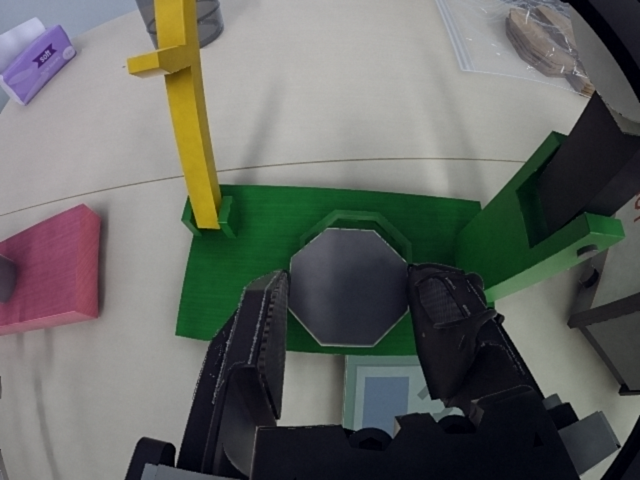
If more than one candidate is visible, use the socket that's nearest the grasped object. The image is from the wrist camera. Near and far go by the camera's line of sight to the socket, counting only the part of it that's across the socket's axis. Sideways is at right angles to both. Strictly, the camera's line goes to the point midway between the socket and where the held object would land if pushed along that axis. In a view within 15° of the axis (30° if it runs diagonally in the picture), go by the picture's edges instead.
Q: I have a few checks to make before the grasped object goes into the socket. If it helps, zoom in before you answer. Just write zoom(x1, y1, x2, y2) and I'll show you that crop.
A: zoom(190, 130, 530, 470)
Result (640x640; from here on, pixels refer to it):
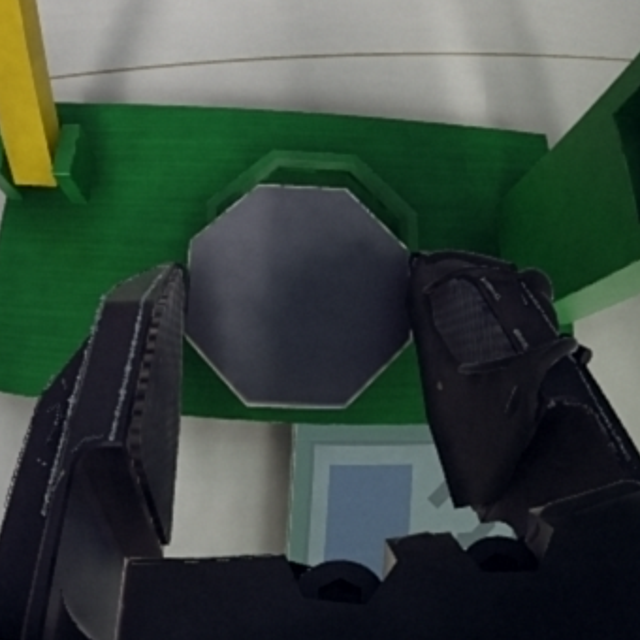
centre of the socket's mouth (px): (312, 249)
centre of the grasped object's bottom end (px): (295, 303)
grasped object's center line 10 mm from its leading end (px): (299, 292)
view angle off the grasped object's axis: 13 deg
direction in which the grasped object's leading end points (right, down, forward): [0.00, 0.38, 0.93]
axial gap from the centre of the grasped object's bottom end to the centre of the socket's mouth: 13.9 mm
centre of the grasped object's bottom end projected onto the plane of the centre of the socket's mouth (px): (290, 315)
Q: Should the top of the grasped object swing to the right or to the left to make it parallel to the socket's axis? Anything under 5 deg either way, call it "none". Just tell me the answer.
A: none
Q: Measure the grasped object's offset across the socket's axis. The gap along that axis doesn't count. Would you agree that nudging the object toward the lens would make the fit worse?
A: Yes
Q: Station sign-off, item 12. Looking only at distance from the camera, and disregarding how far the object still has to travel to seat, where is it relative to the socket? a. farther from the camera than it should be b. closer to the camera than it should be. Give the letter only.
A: b
